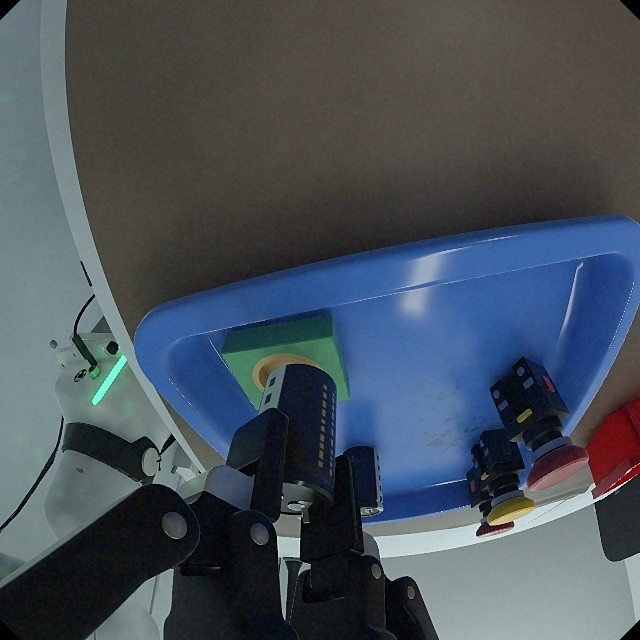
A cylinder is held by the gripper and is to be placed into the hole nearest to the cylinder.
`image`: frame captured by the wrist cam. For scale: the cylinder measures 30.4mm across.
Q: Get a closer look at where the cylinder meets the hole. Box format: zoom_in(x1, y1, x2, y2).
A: zoom_in(110, 240, 470, 600)
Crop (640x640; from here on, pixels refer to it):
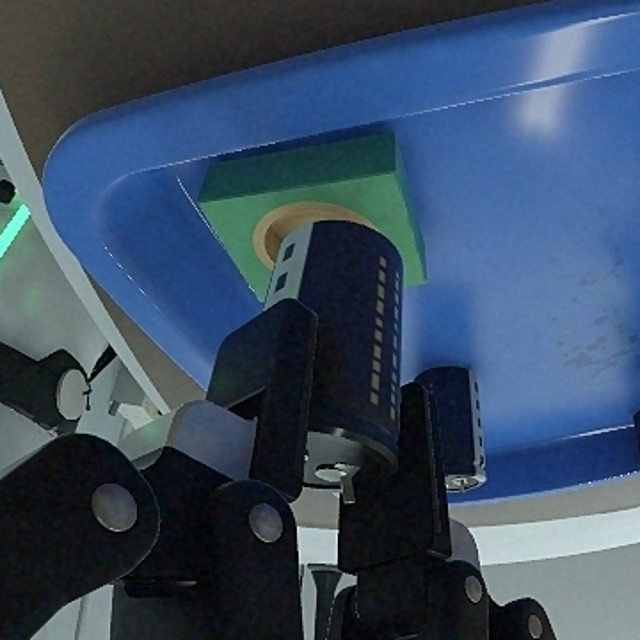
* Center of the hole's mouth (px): (318, 248)
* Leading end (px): (340, 264)
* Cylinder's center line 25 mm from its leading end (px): (328, 348)
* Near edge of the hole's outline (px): (321, 210)
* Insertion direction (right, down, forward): [0.02, -0.62, 0.78]
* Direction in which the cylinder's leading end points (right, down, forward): [0.06, -0.53, 0.85]
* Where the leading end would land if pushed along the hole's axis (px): (344, 211)
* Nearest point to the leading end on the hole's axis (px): (311, 300)
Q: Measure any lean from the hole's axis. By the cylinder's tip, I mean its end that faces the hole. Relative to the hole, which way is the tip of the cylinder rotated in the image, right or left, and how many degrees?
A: Right, 3 degrees
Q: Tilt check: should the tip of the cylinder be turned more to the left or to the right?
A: left
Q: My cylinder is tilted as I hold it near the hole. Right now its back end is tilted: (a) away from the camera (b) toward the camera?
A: b
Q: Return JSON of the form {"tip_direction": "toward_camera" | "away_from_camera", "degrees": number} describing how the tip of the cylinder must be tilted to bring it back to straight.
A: {"tip_direction": "toward_camera", "degrees": 6}
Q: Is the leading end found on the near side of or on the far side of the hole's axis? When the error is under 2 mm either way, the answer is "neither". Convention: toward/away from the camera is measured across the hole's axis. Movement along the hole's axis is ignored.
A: Near side
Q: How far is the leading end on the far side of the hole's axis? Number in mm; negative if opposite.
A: -16
